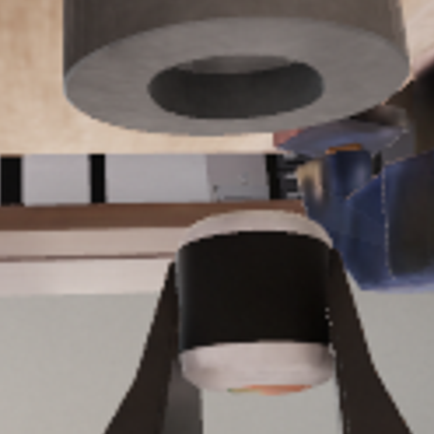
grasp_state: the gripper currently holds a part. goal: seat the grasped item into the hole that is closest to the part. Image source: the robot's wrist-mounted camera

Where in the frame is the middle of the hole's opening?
(237,90)
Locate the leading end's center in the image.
(255,227)
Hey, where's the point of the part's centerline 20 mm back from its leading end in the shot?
(258,319)
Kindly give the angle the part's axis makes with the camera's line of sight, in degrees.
71
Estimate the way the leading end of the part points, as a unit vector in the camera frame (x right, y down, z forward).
[-0.02, -0.94, 0.33]
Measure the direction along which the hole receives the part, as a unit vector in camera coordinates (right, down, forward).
[-0.05, -0.99, 0.16]
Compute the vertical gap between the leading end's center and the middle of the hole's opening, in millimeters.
26.9
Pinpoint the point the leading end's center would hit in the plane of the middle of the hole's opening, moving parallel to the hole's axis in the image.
(247,107)
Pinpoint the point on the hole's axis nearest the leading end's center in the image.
(245,220)
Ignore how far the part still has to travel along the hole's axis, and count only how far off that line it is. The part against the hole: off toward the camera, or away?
away
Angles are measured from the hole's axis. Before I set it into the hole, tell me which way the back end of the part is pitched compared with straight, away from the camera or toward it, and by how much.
Toward the camera by 10°
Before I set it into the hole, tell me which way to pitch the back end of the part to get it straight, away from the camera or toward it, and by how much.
Away from the camera by 10°
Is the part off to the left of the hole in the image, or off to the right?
It's off to the right.
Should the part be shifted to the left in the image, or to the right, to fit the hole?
It should be shifted to the left.
